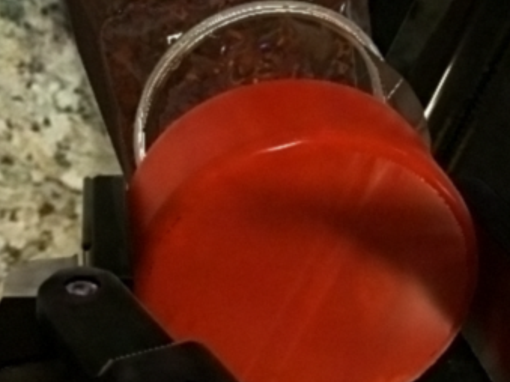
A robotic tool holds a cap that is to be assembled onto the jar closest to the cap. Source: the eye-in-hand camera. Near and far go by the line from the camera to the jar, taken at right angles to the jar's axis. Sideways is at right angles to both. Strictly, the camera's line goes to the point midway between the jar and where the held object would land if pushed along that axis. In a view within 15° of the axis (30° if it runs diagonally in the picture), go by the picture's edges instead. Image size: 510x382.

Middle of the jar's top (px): [301, 176]
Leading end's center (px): [278, 222]
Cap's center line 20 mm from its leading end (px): [303, 287]
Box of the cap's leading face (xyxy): [121, 77, 436, 348]
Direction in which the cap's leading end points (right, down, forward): [-0.03, -0.41, 0.91]
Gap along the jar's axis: 6.3 mm
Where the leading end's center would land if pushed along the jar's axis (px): [267, 204]
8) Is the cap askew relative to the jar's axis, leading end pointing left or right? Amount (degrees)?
Right, 6°
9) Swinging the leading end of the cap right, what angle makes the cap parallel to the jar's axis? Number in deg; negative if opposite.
-6
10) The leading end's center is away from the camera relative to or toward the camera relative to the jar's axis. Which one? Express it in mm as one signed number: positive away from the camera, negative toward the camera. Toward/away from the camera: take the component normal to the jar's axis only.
1.1
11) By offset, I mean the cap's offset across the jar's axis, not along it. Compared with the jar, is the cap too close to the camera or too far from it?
Too far
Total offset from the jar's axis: 7.9 mm
